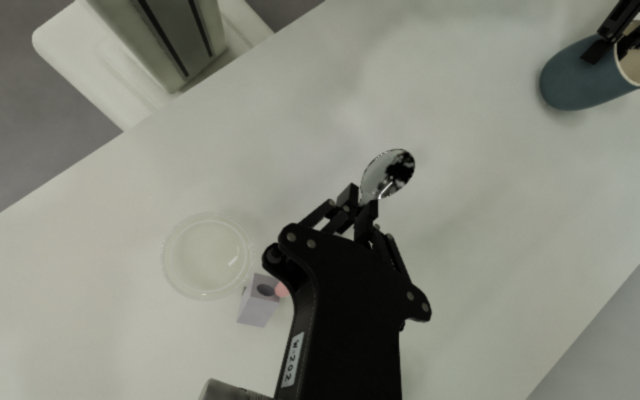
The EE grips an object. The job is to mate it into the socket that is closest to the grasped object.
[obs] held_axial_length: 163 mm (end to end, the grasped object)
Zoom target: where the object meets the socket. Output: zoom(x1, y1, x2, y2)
zoom(220, 240, 320, 340)
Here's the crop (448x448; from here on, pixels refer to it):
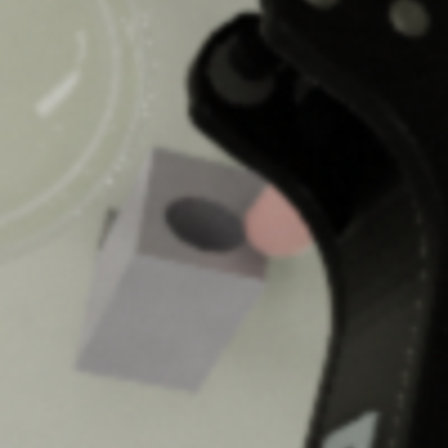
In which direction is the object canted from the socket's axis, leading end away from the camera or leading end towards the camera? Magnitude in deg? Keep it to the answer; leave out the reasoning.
3° away
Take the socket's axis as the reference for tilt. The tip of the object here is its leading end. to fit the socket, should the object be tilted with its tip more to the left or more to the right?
right
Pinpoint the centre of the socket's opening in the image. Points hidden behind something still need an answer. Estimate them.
(205,224)
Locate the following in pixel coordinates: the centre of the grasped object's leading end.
(265,243)
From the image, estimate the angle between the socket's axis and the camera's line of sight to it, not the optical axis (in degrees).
39
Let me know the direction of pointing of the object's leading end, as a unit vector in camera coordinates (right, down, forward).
[-0.53, 0.67, 0.52]
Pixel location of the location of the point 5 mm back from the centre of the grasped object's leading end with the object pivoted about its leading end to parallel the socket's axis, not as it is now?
(274,228)
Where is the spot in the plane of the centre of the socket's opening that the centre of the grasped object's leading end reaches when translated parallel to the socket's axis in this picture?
(262,248)
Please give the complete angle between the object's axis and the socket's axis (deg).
8
